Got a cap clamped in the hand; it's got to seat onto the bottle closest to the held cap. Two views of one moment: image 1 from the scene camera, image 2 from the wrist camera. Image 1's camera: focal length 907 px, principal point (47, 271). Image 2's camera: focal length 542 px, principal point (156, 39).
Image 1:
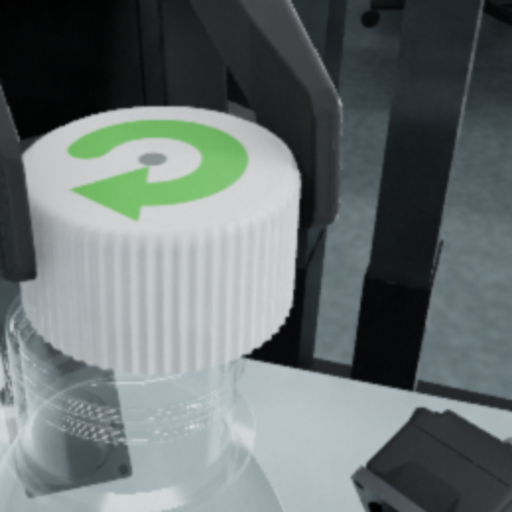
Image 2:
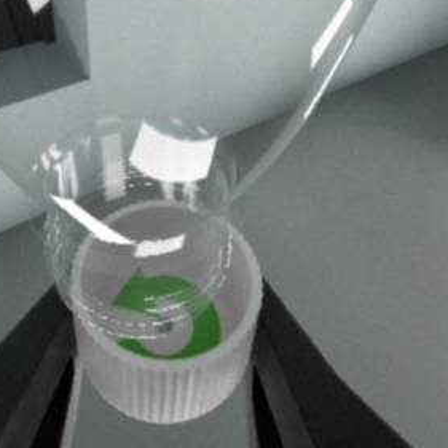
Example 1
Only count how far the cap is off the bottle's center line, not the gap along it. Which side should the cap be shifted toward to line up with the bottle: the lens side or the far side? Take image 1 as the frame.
the lens side
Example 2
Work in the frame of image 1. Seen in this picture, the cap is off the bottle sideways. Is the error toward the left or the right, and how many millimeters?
Toward the right, 4.1 mm
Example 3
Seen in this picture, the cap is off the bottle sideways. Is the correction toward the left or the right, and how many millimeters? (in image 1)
Toward the left, 4.1 mm
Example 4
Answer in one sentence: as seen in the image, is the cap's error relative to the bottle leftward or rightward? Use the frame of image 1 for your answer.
Its error is rightward.
